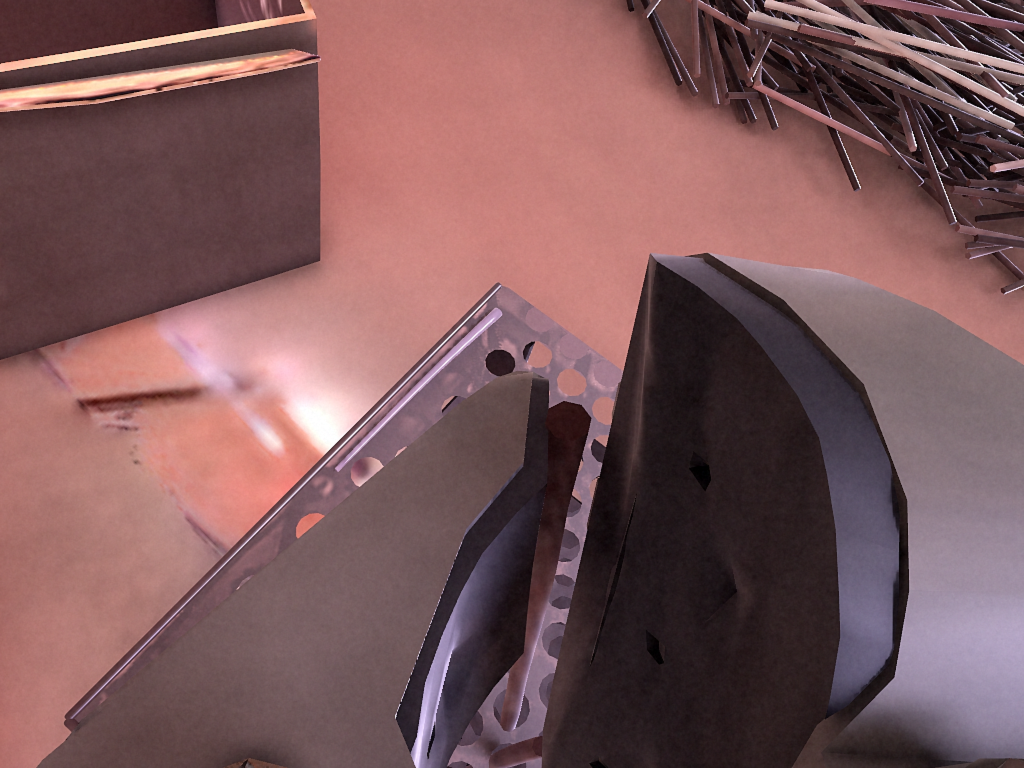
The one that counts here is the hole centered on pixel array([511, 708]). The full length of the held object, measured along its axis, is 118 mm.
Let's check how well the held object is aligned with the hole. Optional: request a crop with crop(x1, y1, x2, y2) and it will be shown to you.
crop(440, 638, 570, 768)
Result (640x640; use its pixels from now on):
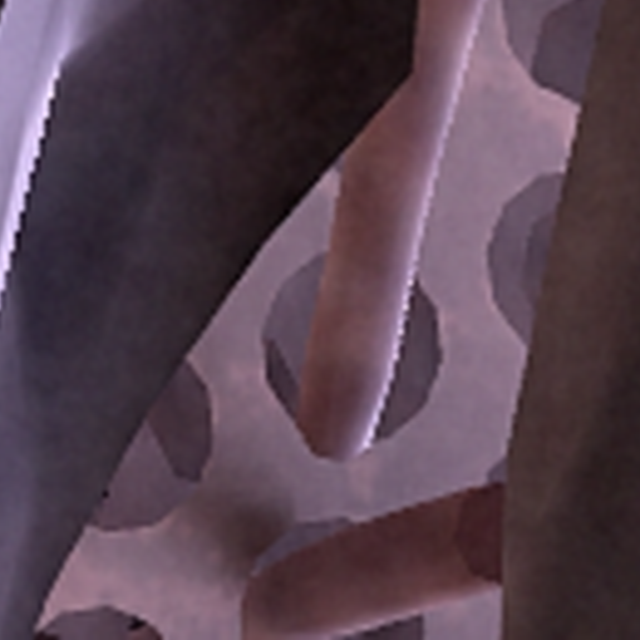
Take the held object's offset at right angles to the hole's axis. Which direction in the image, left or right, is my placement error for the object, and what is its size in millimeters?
Left, 3 mm
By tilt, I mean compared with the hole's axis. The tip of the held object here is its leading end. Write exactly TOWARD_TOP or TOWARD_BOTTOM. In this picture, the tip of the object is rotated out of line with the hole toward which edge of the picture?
TOWARD_BOTTOM
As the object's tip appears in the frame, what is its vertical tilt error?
Tip tilted down
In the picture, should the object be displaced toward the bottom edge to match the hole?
No
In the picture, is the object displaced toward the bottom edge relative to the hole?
Yes
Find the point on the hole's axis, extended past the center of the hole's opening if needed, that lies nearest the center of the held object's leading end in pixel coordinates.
[399, 324]
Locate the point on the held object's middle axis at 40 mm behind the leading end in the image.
[385, 173]
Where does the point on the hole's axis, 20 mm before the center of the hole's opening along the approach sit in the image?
[437, 305]
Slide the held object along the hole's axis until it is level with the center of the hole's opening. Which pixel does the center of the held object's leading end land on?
[293, 436]
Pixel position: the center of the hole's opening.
[353, 346]
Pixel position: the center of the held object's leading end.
[336, 419]
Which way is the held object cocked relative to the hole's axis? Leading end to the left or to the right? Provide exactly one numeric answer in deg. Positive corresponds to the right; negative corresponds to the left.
+7
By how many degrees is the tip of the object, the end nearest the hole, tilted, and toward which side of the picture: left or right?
7° to the right
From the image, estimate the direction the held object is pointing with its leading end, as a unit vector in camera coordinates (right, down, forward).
[-0.04, 0.55, 0.83]
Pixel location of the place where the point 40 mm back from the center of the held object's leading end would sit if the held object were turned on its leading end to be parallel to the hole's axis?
[540, 338]
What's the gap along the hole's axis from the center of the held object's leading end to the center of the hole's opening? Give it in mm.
Unclear when looking along the axis: probably 6 to 25 mm. A side view would help.
